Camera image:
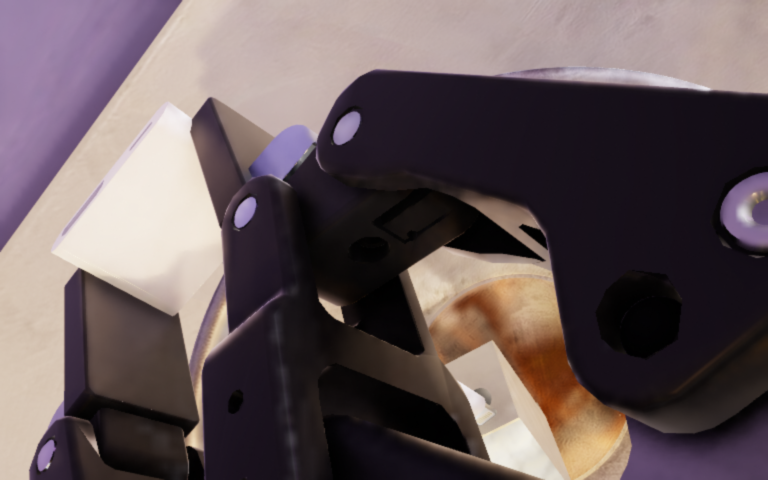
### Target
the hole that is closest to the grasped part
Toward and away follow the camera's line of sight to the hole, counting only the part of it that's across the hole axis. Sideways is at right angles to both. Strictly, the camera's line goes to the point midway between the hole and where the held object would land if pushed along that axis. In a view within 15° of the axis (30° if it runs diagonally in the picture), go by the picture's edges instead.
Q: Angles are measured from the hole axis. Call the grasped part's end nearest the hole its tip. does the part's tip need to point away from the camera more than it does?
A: no
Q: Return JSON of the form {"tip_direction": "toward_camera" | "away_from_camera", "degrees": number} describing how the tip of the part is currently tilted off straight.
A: {"tip_direction": "away_from_camera", "degrees": 3}
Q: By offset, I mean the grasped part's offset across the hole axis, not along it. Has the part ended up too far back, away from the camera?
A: No
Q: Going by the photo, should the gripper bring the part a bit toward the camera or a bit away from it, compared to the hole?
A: A bit away from the camera, 9.2 mm.
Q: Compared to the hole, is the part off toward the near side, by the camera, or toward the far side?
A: Toward the near side, 9.2 mm.
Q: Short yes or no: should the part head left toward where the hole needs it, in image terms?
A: Yes
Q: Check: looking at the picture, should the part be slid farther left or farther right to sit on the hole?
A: Farther left
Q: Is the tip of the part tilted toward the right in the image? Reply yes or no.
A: yes
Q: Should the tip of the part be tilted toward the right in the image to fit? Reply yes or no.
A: no
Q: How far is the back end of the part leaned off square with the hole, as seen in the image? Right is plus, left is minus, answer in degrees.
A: -15°
